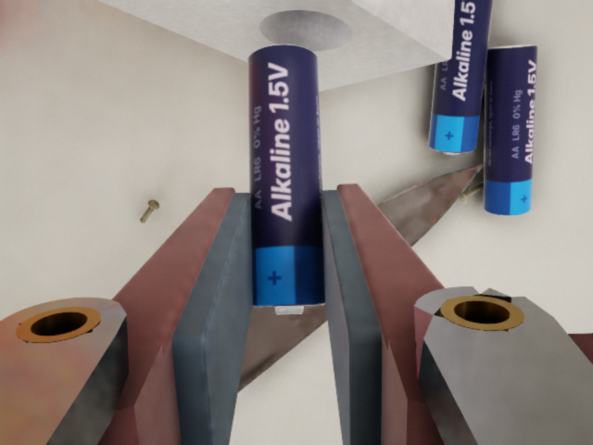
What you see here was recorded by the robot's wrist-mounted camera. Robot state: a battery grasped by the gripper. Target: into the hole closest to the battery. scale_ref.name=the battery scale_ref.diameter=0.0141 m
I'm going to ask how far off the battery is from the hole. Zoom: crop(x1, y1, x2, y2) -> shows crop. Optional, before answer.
crop(160, 0, 530, 370)
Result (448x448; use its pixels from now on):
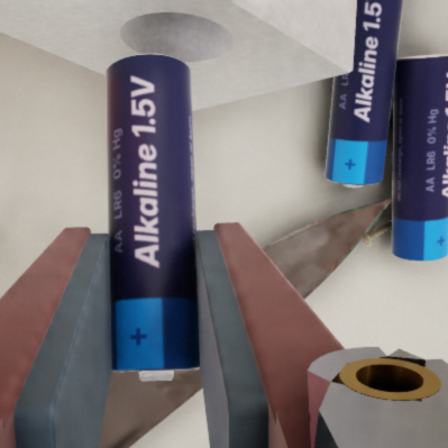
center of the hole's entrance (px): [176, 39]
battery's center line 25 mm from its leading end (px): [152, 219]
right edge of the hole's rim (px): [232, 44]
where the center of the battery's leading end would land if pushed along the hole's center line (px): [151, 38]
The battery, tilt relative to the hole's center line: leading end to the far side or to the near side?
far side
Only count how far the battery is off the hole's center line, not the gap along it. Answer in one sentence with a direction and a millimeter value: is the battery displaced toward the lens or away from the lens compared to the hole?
It is displaced 0.9 mm away from the lens.
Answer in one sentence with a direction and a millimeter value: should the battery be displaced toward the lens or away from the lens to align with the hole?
It should be displaced 0.9 mm toward the lens.
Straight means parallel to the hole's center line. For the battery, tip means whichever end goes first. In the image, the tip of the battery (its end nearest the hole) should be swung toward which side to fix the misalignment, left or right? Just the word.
right
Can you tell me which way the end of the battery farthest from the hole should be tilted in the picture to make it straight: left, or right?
Left
